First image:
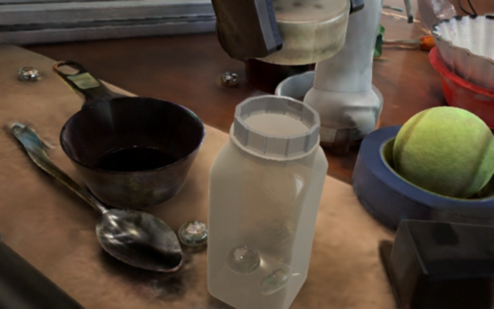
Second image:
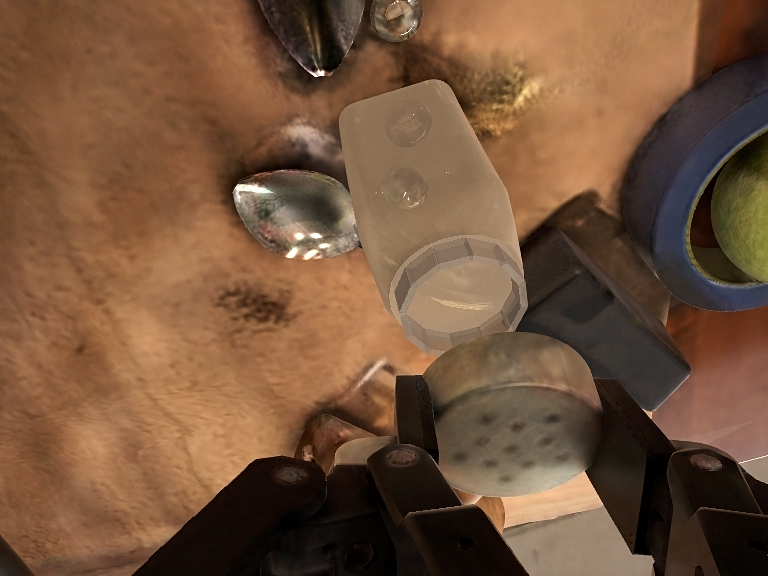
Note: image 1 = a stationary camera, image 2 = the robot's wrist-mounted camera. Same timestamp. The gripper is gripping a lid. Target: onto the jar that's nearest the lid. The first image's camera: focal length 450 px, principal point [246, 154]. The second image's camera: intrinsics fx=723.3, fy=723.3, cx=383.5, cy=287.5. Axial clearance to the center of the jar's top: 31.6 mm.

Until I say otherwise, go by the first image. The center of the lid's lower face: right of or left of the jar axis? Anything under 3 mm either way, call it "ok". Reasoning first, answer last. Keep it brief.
Leading end at [289, 38], jar at [277, 114]
Gap along the axis ≈ 31.6 mm
Pushed straight on, it lands at [279, 113]
Its miss has a component of 1.4 px right
Scale that way ≈ 2.46 px/mm
Offset = 1.4 / 2.46 = 0.6 mm
=> ok
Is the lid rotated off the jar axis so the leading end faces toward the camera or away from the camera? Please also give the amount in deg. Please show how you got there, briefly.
If it were straight, the lid would be seen about 70° from end-on
It's seen about 64° from end-on
Its rear end leans 70 - 64 = 6° toward the camera, so its leading end points away from the camera
=> 6 deg away
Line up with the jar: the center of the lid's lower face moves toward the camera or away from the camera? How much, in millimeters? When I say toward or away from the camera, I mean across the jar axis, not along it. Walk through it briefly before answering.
The first image: leading end at [289, 38], jar at [277, 114]
The second image: leading end at [502, 392], jar at [464, 309]
Let g be the gap along the axis, d the offset away from the first image's camera, and s the offset to the right in the first image
s ≈ 0.6 mm
In the first image it looks 28.4 mm out along the axis: 0.87 g + 0.49 d = 28.4
In the second image it looks 1.8 mm across the axis (right is positive): 0.95 d + 0.32 s = 1.8
Solving: g = 31.7 mm, d = 1.7 mm
=> 1.7 mm toward
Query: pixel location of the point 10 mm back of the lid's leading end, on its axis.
[290, 12]
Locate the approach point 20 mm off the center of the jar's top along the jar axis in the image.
[283, 69]
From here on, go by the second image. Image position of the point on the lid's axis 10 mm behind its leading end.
[508, 425]
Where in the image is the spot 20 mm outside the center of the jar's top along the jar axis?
[482, 360]
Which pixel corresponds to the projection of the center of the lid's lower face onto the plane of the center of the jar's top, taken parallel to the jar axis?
[470, 307]
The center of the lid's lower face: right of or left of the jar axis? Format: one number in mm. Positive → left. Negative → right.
-1.8
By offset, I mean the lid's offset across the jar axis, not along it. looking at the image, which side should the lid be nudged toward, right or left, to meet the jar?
left
